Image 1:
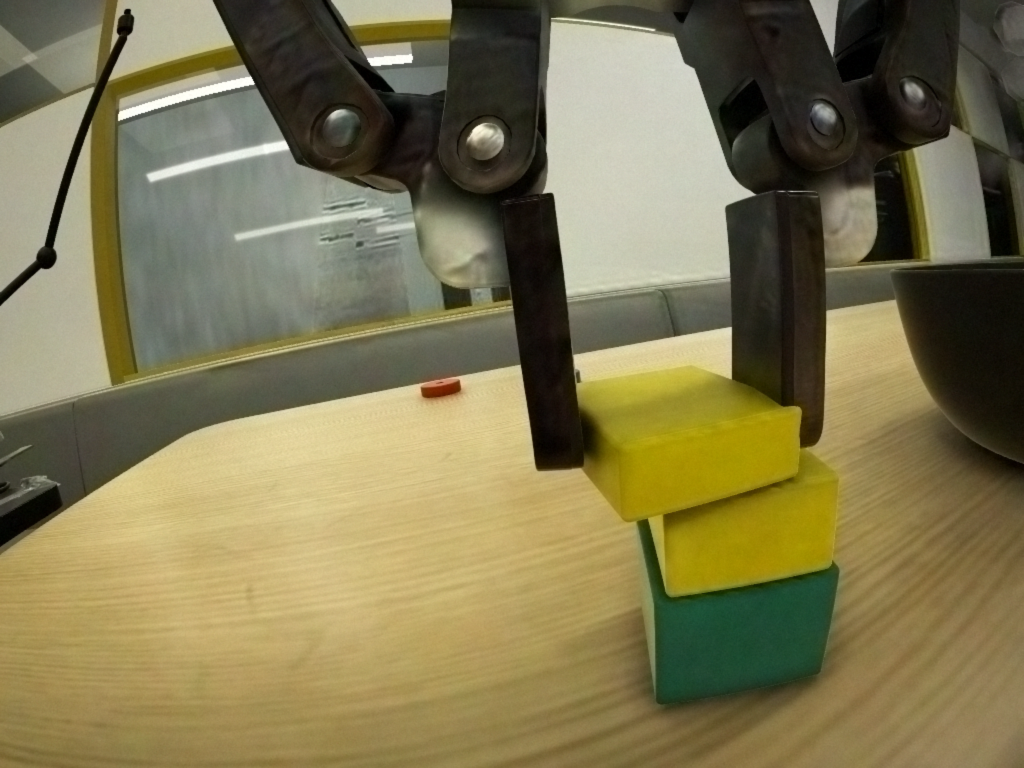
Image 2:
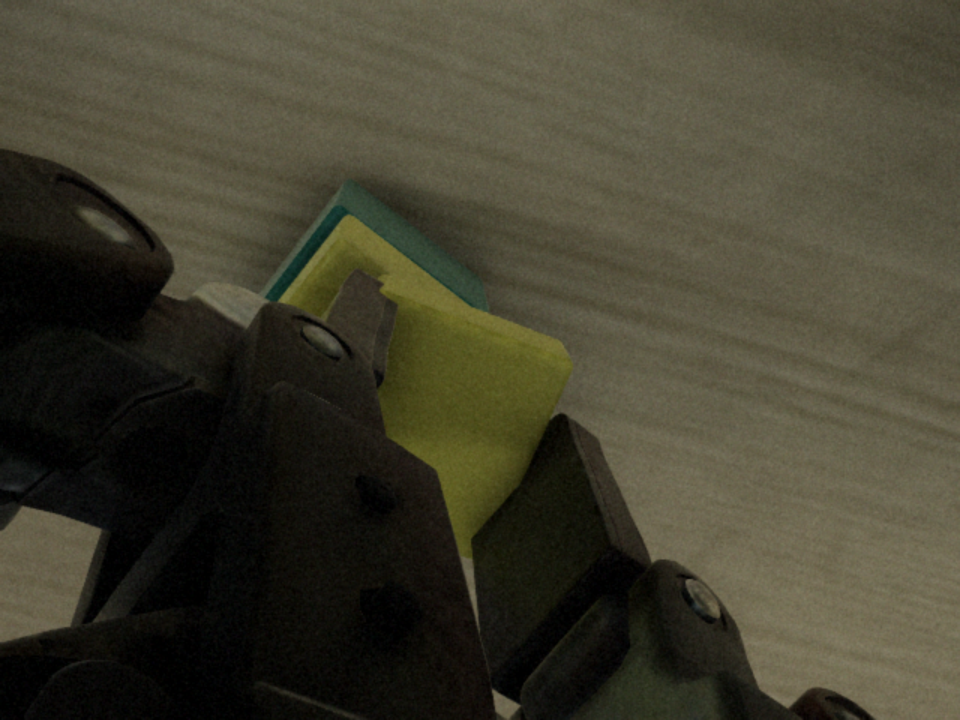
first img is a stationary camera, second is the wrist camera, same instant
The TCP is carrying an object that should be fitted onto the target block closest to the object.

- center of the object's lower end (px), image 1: (668,460)
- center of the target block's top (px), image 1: (728,452)
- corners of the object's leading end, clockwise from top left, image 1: (558,444), (694,418), (800,477), (624,527)
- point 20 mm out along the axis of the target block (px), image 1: (720,335)
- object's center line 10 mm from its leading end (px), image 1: (666,400)
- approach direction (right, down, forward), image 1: [0.15, 0.97, 0.16]
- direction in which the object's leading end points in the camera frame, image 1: [0.12, 0.97, 0.23]
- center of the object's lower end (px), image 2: (432,406)
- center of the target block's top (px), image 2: (350,381)
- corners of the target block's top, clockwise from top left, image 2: (338,236), (496,355), (360,508), (204,406)
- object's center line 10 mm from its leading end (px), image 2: (433,432)
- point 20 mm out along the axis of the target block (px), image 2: (337,445)
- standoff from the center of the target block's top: 1.9 mm
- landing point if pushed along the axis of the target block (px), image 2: (432,400)
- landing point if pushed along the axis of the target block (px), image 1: (668,472)
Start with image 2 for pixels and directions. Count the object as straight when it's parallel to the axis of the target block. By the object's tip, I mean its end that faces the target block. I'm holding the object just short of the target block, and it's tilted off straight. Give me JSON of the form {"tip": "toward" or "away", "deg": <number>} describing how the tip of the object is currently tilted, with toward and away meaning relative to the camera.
{"tip": "away", "deg": 4}
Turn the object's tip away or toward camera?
toward
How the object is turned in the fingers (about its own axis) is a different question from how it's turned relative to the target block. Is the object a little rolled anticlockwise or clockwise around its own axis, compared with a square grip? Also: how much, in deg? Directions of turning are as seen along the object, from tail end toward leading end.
anticlockwise, 15°
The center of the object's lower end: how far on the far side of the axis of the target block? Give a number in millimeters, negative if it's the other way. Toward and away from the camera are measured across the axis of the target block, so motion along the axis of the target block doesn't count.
2.2
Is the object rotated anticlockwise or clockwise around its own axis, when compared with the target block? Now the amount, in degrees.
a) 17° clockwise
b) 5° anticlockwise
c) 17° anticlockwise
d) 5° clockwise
c
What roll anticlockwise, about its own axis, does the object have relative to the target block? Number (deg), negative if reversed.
17
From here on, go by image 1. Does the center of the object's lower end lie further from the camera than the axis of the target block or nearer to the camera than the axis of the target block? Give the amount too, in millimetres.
nearer, 7.1 mm
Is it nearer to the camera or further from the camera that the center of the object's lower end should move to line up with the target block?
further
